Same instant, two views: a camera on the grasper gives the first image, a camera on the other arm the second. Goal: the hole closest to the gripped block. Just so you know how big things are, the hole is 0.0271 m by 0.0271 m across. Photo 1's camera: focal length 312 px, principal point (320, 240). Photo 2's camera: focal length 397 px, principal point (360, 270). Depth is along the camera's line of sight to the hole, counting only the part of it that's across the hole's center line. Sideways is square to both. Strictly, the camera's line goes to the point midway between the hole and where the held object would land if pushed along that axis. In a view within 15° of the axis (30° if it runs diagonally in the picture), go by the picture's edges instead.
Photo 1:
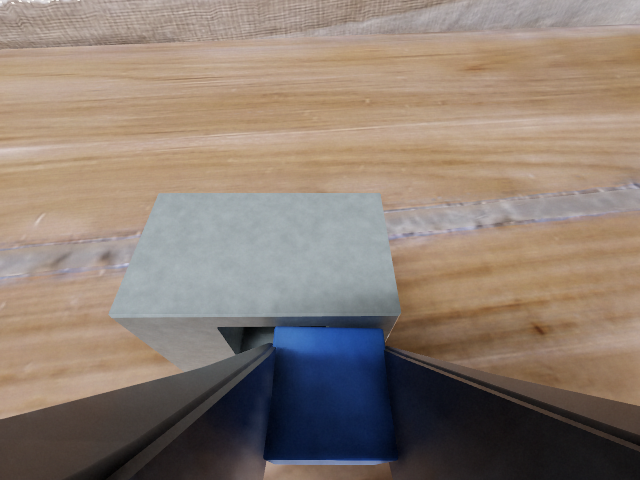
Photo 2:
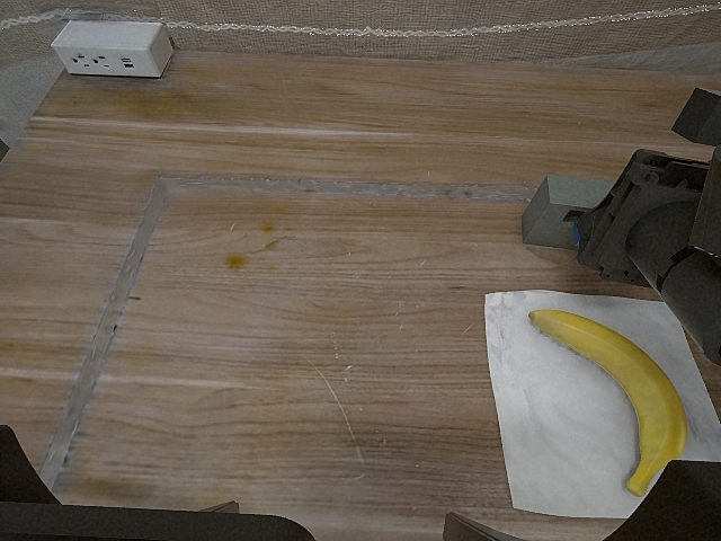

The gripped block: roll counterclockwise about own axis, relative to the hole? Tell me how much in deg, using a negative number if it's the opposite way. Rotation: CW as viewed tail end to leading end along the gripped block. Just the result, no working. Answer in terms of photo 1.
-2
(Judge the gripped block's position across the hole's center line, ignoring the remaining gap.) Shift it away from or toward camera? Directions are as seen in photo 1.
Away
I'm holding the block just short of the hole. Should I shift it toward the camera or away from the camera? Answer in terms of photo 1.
I should shift it away from the camera.
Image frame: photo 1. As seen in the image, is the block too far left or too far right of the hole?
Too far right
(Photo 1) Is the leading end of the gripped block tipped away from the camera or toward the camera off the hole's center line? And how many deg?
away, 1°
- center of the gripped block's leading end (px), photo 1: (326, 344)
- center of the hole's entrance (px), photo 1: (278, 344)
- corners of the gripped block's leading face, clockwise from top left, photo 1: (274, 325), (383, 327), (366, 360), (280, 358)
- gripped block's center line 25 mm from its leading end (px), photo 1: (327, 459)
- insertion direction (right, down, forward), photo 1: [-0.01, -0.80, 0.60]
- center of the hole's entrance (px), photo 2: (577, 219)
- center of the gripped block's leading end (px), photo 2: (591, 220)
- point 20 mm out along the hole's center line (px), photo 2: (579, 235)
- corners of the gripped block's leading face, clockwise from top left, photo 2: (585, 210), (611, 214), (596, 229), (572, 225)
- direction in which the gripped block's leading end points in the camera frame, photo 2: [0.16, -0.85, 0.50]
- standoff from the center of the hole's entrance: 1 mm
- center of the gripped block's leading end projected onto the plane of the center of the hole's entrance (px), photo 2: (591, 219)
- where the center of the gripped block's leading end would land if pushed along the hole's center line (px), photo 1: (326, 341)
